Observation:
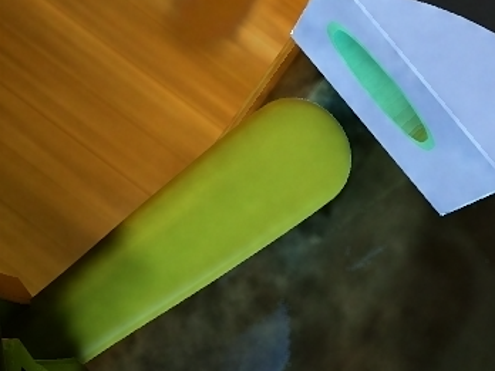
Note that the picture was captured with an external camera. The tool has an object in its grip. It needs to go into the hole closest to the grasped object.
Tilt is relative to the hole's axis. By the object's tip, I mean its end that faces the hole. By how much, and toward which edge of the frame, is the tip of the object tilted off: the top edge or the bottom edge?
3° toward the bottom edge

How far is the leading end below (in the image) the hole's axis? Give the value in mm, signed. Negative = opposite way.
+0.3

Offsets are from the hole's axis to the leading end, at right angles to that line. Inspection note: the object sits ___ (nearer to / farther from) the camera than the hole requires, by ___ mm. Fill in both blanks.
Farther from, 3.2 mm

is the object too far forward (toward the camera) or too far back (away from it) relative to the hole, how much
too far back, 3.2 mm
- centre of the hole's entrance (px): (380, 86)
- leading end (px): (337, 122)
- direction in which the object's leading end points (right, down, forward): [0.73, -0.55, 0.40]
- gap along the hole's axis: 10.9 mm
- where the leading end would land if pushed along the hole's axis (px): (376, 91)
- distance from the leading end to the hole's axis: 3.2 mm
